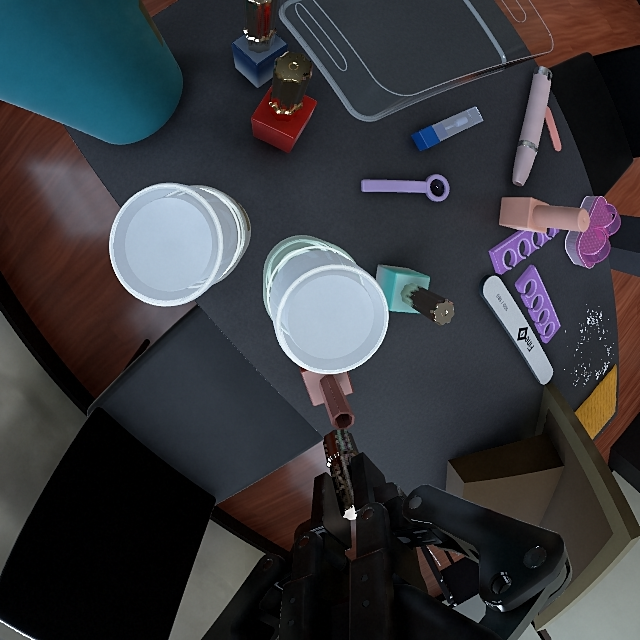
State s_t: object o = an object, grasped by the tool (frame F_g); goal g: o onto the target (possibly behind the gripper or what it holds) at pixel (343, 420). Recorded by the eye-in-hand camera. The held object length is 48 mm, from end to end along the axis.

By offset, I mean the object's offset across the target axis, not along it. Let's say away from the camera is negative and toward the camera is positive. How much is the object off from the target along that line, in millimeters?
-6.6 mm

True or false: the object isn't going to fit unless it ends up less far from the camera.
True

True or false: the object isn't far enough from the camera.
False

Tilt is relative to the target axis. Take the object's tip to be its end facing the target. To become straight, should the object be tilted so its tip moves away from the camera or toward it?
It should be tilted so its tip moves away from the camera.

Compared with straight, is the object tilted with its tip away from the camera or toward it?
It's tilted with its tip toward the camera.

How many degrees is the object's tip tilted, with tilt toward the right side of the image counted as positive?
2°

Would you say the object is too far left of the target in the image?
Yes
